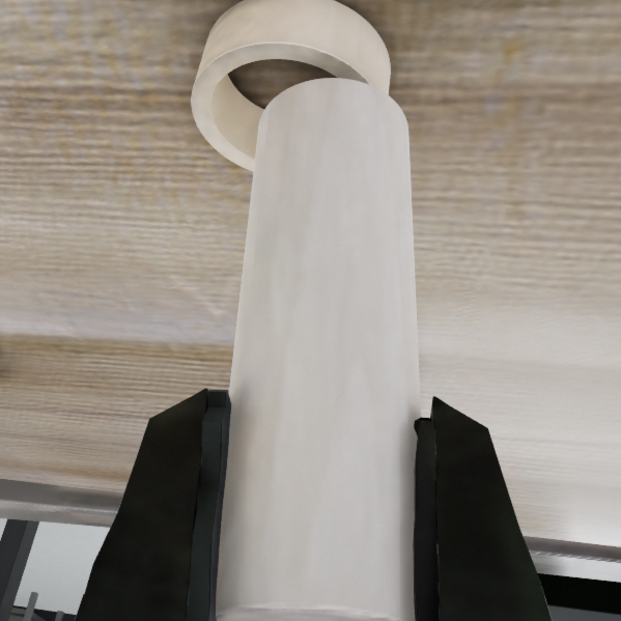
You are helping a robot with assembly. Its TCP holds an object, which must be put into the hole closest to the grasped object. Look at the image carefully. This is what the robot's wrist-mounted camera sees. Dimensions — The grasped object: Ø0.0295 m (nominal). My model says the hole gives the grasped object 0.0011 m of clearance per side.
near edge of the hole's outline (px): [294, 61]
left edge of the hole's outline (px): [210, 105]
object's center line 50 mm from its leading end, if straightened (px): [298, 357]
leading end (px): [332, 132]
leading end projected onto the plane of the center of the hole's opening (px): [337, 105]
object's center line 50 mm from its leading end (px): [325, 354]
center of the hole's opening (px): [286, 118]
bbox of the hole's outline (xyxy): [211, 60, 363, 169]

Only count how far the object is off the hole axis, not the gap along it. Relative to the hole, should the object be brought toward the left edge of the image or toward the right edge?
It should be brought toward the left edge.

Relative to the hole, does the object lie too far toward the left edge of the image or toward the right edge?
It lies too far toward the right edge.

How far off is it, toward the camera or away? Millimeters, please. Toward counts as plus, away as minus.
+6.3 mm

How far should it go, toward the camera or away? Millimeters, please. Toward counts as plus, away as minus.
-6.3 mm
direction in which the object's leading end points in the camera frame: [0.08, -0.78, 0.62]

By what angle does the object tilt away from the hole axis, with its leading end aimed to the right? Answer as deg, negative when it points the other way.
-4.7

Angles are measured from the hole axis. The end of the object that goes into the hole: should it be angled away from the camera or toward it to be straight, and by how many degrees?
Toward the camera, 2.5°

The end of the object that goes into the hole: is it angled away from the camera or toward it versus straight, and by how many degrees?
Away from the camera, 2.5°
